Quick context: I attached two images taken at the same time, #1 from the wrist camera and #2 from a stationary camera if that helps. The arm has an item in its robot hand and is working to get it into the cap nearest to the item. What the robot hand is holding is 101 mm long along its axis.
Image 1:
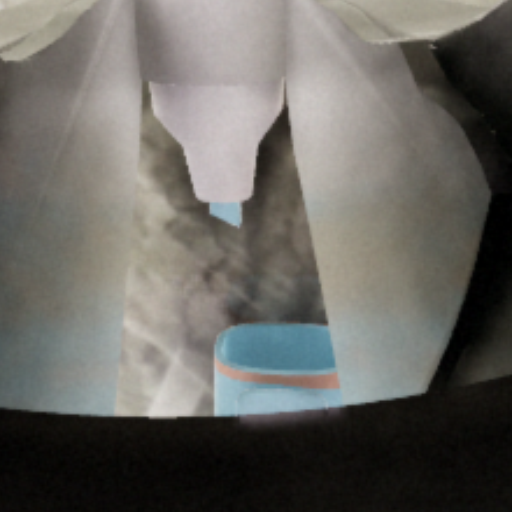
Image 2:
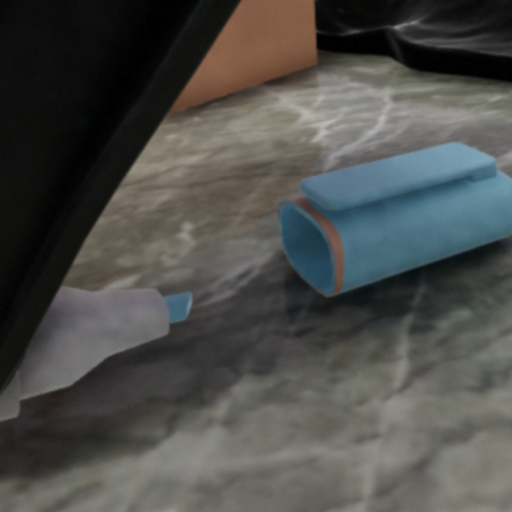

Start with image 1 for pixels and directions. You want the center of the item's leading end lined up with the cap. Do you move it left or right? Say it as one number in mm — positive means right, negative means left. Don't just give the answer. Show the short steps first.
Leading end at (232, 223), cap at (286, 347)
Gap along the axis ≈ 24.1 mm
Pushed straight in, it lands at (230, 348)
Its miss has a component of 55.9 px left
Scale that way ≈ 6.19 px/mm
Offset = 55.9 / 6.19 = 9.0 mm
So: 9.0
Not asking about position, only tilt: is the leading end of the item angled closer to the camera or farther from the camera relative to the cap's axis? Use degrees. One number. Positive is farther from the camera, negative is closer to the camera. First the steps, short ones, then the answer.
If it were straight, the item would be seen about 62° from end-on
It's seen about 55° from end-on
Its back end leans 62 - 55 = 7° closer to the camera, so its leading end points farther from the camera
So: 7
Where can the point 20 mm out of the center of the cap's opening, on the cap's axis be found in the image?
(290, 245)
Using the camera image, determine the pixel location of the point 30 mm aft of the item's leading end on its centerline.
(220, 49)
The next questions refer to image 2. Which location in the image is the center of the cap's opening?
(305, 247)
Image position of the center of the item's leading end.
(194, 301)
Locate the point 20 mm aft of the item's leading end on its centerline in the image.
(62, 328)
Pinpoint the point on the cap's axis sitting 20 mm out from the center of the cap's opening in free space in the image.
(201, 277)
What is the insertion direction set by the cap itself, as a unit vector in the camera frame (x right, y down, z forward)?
[0.85, -0.20, 0.49]
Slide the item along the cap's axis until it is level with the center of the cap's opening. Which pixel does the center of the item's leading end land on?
(327, 260)
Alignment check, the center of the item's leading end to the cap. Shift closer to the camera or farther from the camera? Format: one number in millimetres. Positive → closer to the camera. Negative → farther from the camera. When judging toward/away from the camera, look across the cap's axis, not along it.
-8.4
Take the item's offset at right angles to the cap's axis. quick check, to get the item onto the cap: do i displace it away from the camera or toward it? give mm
away from the camera, 8.4 mm
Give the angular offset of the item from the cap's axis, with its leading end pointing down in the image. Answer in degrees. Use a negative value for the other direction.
5
